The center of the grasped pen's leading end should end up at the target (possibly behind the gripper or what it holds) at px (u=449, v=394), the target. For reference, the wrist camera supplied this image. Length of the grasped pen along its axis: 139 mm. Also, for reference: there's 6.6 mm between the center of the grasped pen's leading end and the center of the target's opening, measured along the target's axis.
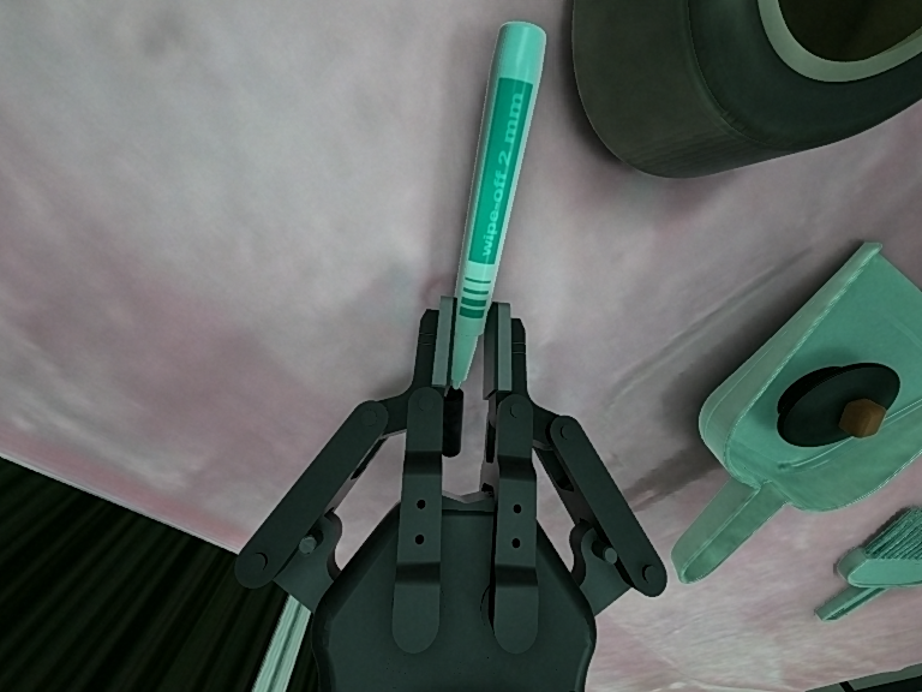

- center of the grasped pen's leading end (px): (455, 388)
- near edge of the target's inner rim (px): (449, 401)
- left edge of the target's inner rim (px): (438, 394)
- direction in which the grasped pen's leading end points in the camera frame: [-0.16, 0.85, 0.51]
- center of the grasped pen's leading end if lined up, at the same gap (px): (449, 384)
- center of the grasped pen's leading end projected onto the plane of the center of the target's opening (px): (455, 398)

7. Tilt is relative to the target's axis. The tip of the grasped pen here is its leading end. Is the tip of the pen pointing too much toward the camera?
No

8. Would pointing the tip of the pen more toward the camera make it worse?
No
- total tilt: 9 deg
